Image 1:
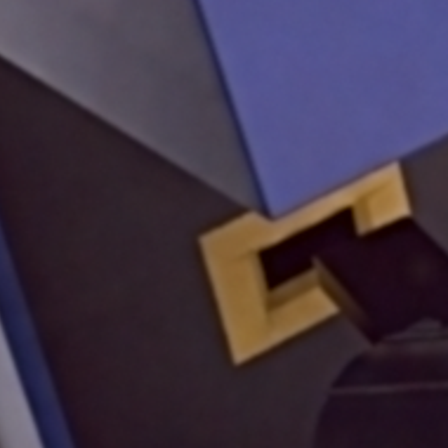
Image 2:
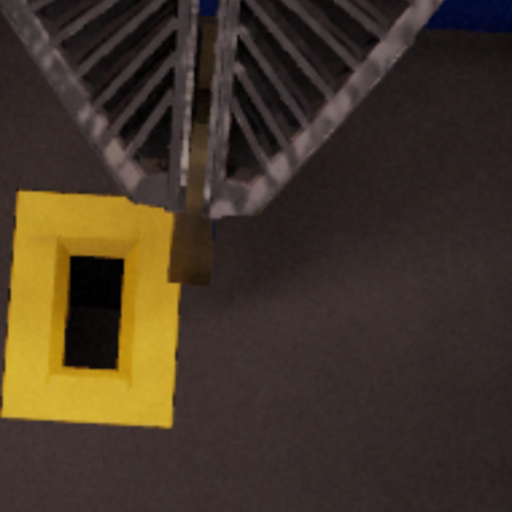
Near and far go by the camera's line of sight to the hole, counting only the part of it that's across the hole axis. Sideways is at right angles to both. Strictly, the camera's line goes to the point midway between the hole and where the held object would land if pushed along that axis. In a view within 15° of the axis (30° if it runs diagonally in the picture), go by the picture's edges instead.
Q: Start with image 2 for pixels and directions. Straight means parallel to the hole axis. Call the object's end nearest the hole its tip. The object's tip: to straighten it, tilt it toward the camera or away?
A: Away, by 4°.
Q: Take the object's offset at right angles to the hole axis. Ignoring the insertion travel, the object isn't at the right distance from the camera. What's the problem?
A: It's too far from the camera.
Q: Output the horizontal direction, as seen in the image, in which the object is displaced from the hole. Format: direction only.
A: right
